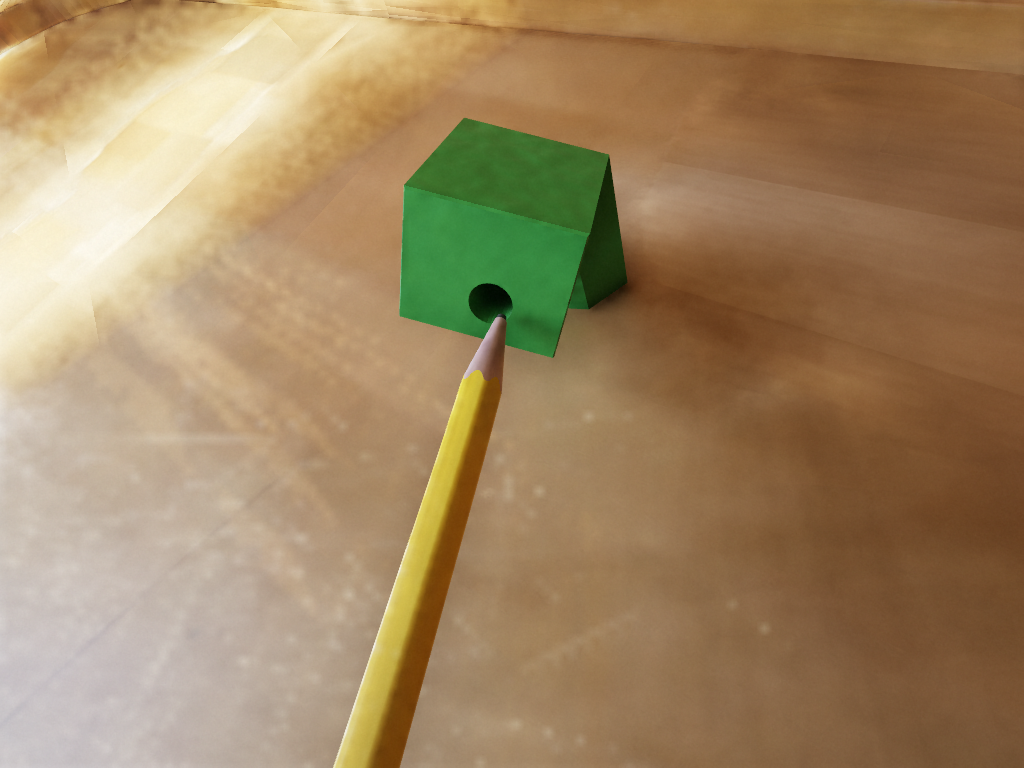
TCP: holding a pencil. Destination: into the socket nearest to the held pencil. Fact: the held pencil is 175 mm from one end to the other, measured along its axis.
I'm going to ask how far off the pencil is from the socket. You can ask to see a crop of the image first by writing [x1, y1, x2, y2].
[390, 240, 610, 460]
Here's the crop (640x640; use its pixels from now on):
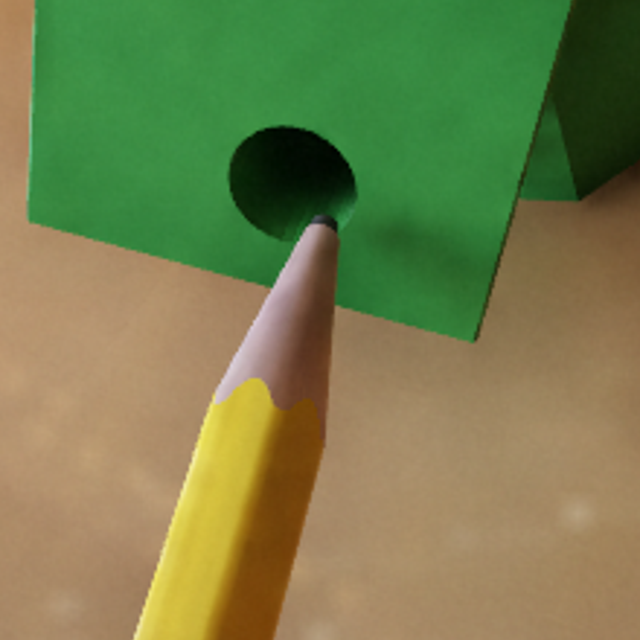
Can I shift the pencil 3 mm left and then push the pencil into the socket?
Not yet. Tilt the pencil's back end 4° left and 10° toward the camera, pivoting on its leading end. Then make that move, and slide it straight in.
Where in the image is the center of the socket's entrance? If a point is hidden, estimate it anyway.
x=292, y=186
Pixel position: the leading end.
x=327, y=220
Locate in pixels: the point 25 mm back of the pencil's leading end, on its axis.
x=224, y=556
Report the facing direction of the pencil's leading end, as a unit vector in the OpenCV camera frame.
[0.20, -0.78, 0.59]
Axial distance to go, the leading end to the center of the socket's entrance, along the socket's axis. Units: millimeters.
2 mm
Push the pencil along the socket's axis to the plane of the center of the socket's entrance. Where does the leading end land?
x=333, y=204
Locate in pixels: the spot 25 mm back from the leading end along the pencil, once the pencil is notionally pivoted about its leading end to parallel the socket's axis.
x=216, y=499
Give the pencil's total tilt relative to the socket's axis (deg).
11°
